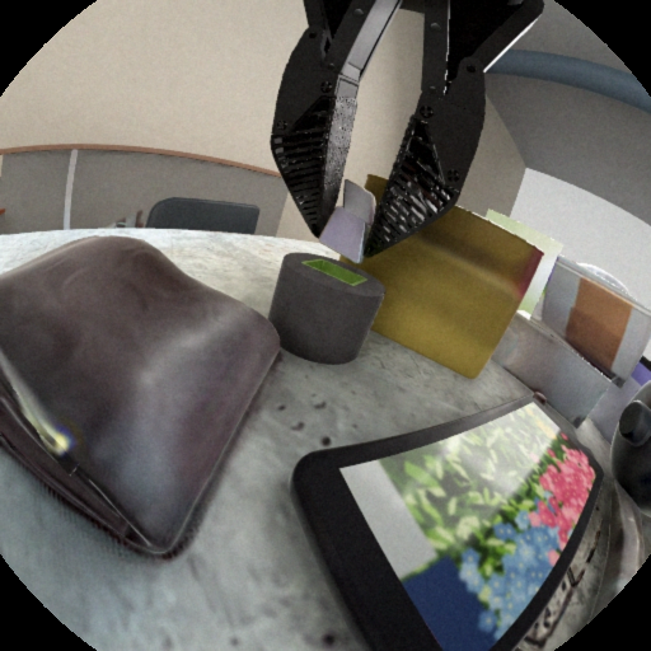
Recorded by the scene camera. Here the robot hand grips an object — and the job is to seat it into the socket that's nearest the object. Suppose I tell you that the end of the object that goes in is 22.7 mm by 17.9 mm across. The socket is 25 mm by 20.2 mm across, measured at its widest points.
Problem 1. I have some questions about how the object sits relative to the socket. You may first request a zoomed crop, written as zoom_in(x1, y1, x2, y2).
zoom_in(240, 150, 420, 330)
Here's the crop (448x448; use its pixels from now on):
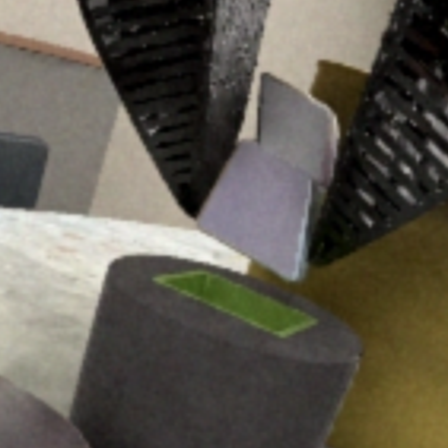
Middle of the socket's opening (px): (239, 299)
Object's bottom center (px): (250, 256)
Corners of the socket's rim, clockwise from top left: (160, 280), (207, 273), (311, 318), (277, 332)
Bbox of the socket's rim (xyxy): [160, 273, 311, 332]
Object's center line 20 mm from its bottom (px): (300, 170)
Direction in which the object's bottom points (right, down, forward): [-0.48, 0.82, 0.31]
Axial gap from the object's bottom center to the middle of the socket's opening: 8.2 mm
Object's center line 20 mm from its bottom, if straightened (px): (283, 162)
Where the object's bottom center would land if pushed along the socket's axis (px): (237, 294)
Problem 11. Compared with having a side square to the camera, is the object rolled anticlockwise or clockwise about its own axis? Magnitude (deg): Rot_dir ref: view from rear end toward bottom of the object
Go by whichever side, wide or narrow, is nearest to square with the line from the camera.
11° clockwise
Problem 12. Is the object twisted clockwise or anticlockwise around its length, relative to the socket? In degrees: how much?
8° anticlockwise
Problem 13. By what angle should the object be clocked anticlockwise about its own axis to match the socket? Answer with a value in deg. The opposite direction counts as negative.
-8
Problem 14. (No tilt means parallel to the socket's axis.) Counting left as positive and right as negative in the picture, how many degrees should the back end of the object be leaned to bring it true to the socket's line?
10°
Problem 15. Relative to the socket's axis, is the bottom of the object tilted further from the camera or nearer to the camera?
Nearer
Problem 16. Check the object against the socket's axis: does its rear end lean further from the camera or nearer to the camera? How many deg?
7° further
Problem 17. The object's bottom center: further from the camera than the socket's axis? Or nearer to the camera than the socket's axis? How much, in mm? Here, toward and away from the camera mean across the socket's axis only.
Hard to tell from this view: probably between 4.0 mm nearer and 7.0 mm further. A closer look or another angle would help.
